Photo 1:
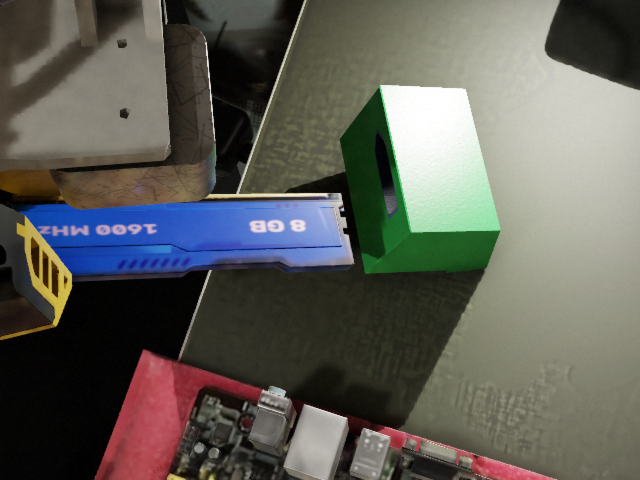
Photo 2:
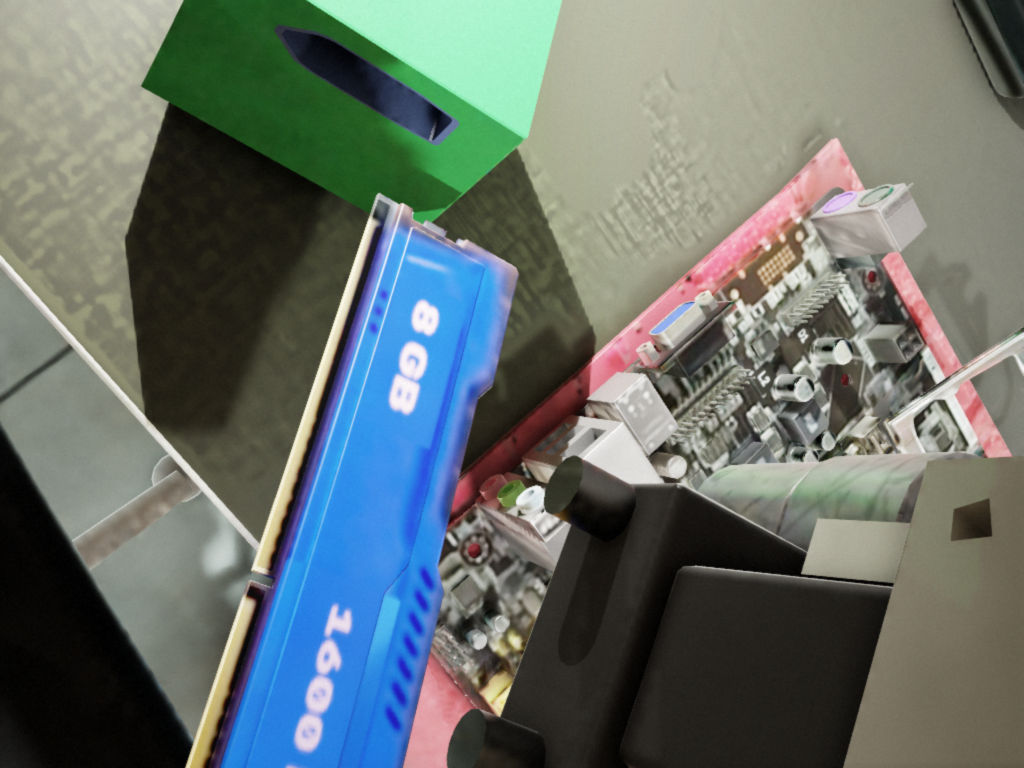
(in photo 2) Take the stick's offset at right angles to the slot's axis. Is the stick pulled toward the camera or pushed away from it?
pushed

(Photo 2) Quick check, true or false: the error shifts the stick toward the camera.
False

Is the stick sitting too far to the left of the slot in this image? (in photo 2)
No
